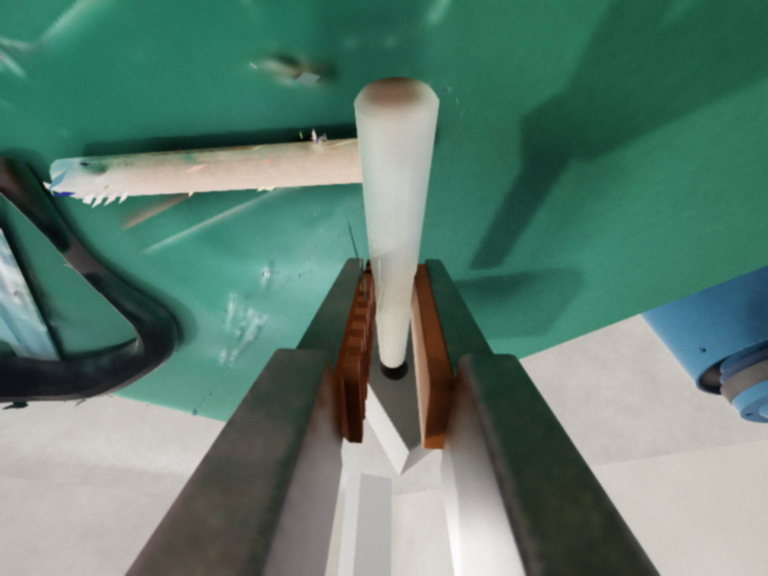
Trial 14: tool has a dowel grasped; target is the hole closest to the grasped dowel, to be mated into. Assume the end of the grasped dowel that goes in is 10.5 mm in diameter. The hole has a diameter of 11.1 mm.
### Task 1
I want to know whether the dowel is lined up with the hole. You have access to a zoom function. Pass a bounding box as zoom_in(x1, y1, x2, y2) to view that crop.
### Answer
zoom_in(310, 300, 450, 440)
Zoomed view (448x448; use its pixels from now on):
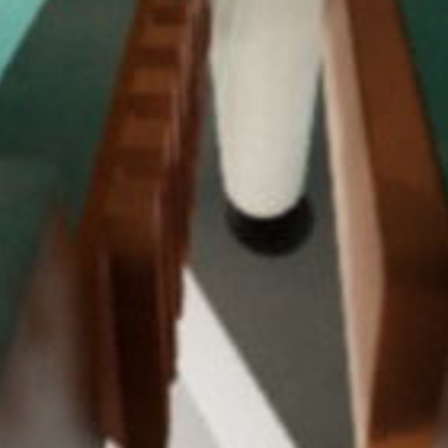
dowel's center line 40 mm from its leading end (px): (266, 38)
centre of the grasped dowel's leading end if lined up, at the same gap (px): (275, 181)

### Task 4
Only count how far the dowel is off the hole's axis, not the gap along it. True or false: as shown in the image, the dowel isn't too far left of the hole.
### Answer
False

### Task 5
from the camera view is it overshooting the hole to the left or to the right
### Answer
to the left
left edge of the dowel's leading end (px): (224, 173)
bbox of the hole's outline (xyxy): [229, 179, 311, 254]
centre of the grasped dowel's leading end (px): (263, 179)

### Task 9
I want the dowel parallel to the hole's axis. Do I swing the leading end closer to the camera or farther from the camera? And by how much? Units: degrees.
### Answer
closer, 12°

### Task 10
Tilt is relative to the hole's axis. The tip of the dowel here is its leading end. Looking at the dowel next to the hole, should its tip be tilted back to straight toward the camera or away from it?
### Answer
Its tip should be tilted back toward the camera.
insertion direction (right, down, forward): [-0.04, 0.69, 0.72]
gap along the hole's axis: 0.94 cm
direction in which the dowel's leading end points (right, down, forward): [0.02, 0.54, 0.84]
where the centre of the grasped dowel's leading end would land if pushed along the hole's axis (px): (259, 213)

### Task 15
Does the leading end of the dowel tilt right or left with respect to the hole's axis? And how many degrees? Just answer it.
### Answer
right, 2°

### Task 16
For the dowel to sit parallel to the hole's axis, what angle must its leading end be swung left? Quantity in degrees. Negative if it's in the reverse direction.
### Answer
2
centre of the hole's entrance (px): (270, 215)
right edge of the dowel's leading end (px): (303, 185)
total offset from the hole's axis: 0.16 cm
